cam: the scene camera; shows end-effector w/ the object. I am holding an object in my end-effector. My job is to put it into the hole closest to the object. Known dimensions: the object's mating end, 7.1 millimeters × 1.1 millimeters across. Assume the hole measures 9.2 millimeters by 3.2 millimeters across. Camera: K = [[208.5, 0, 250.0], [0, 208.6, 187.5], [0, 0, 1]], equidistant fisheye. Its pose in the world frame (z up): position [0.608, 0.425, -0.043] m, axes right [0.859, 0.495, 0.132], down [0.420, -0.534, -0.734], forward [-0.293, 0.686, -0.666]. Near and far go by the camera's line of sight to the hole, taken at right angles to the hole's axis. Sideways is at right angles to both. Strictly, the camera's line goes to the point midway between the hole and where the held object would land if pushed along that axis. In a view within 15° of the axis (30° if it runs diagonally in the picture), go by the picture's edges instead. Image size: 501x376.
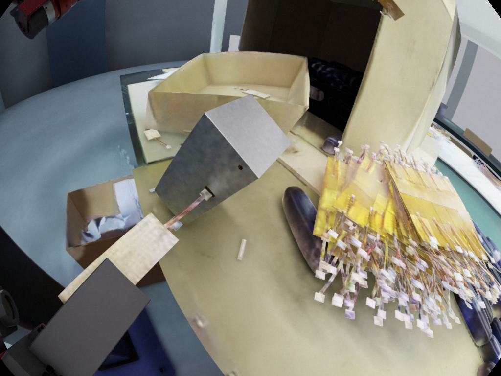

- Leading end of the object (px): (208,192)
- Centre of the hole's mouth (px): (209,191)
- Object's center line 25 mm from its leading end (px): (185,212)
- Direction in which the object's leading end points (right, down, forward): [0.46, -0.48, 0.75]
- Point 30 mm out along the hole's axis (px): (180,218)
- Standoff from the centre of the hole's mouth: 1 mm
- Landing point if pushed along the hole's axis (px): (209,191)

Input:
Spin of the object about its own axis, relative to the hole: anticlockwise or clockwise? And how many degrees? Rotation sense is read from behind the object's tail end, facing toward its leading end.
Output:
Can't tell exactly from this view: probably between 2° anticlockwise and 43° anticlockwise. A closer look or another angle would help.

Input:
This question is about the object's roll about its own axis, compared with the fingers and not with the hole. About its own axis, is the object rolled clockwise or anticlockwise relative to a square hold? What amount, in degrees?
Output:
Unclear from this view: probably between 7° anticlockwise and 48° anticlockwise. A closer look or another angle would help.

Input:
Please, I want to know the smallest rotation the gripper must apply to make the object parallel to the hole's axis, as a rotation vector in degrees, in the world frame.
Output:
[5, 0, -2]

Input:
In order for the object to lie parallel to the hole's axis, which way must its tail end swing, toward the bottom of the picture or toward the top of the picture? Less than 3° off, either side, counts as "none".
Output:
none

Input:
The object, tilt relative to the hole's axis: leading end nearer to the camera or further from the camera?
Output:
Further

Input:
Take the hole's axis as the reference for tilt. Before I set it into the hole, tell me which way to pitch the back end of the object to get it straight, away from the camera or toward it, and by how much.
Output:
Away from the camera by 5°

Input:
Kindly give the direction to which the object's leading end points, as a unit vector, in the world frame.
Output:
[-0.03, 1.00, -0.08]
